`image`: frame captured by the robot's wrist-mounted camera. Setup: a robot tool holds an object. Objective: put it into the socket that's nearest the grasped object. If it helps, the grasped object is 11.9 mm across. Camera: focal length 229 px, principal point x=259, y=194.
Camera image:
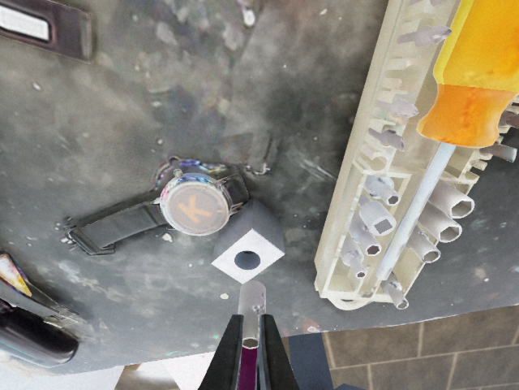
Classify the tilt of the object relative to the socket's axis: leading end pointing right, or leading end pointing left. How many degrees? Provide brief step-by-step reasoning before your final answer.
Leading end at x=253, y=288
20 mm back along its center line: x=251, y=330
If it were straight, that would be at x=251, y=330
The difference has a component of 0.6 px left
At about 2.48 px/mm, that's 0.6 / 2.48 = 0.2 mm
Its tail end leans asin(0.2 / 20) = 1° that way, so its leading end points right
Final answer: Right, 1°
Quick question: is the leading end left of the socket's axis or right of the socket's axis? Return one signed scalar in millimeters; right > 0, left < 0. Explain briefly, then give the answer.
Leading end at x=253, y=288, socket at x=247, y=260
Gap along the axis ≈ 20.0 mm
Pushed straight in, it lands at x=254, y=258
Its miss has a component of 6.7 px right
Scale that way ≈ 1.79 px/mm
Offset = 6.7 / 1.79 = 3.7 mm
Final answer: 3.7
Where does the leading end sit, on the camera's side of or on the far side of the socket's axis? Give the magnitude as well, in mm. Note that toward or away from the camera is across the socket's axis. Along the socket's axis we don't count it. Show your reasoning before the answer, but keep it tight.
Leading end at x=253, y=288, socket at x=247, y=260
Gap along the axis ≈ 20.0 mm
Pushed straight in, it lands at x=254, y=258
Its miss has a component of 2.7 px towards the camera
Scale that way ≈ 1.33 px/mm
Offset = 2.7 / 1.33 = 2.0 mm
Final answer: Camera's side, 2.0 mm
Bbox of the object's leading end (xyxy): [240, 279, 265, 296]
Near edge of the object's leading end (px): x=253, y=279
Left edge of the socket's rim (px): x=234, y=259
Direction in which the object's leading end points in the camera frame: [0.02, -0.48, 0.88]
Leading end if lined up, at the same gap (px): x=245, y=291
